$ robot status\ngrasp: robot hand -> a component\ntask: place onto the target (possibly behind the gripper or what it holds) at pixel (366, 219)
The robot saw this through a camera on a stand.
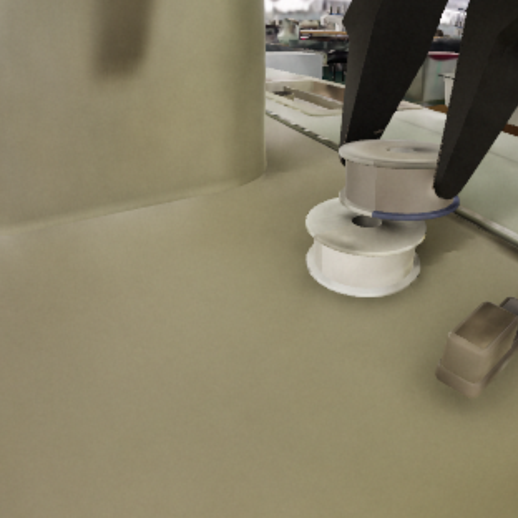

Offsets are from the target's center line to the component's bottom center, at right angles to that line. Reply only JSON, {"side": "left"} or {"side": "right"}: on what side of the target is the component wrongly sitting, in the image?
{"side": "right"}

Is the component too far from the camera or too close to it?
Too far from the camera, by 2.5 mm.

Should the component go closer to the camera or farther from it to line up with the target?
Closer

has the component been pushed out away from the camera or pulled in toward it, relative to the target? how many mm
pushed out away from the camera, 2.5 mm

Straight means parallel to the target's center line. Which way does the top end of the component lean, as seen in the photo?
Left

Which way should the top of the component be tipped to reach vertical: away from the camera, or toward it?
toward

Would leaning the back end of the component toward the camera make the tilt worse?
No

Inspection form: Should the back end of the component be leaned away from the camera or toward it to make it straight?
The back end should be leaned 6° toward the camera.
